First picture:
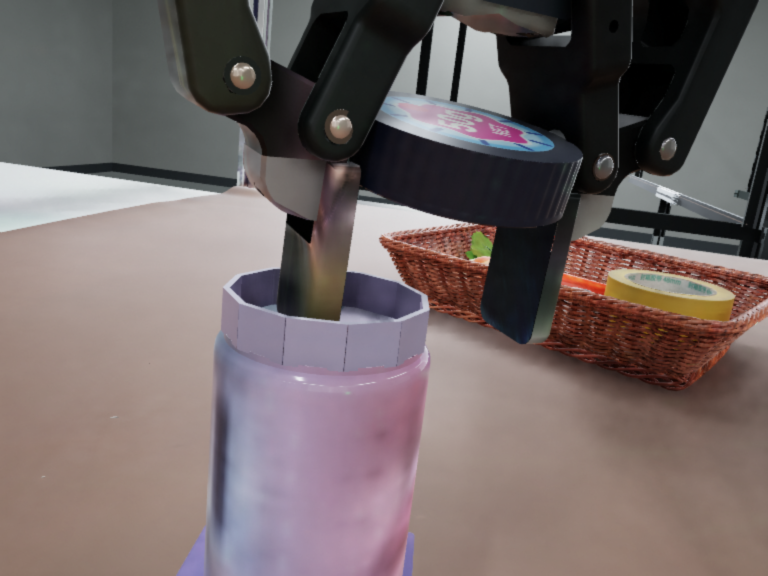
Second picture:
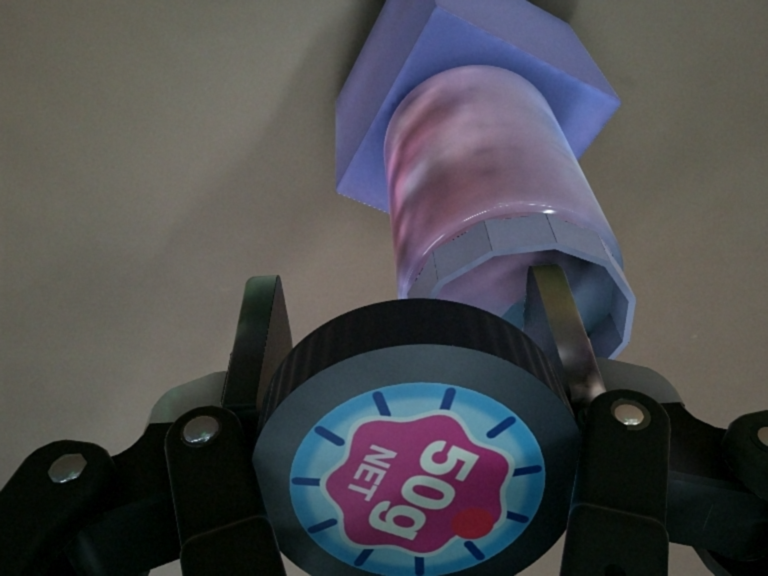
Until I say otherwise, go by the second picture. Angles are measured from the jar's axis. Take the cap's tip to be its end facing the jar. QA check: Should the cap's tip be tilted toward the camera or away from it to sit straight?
The tip should be tilted 13° toward the camera.

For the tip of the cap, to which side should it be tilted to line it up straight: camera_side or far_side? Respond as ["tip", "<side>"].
["tip", "camera_side"]

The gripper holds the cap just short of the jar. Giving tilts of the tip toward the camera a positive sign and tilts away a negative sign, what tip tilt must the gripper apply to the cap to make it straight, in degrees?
+13°

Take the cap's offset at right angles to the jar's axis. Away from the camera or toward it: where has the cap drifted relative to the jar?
Toward it

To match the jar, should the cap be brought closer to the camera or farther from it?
Farther

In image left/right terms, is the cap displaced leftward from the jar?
Yes

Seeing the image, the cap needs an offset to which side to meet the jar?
The right
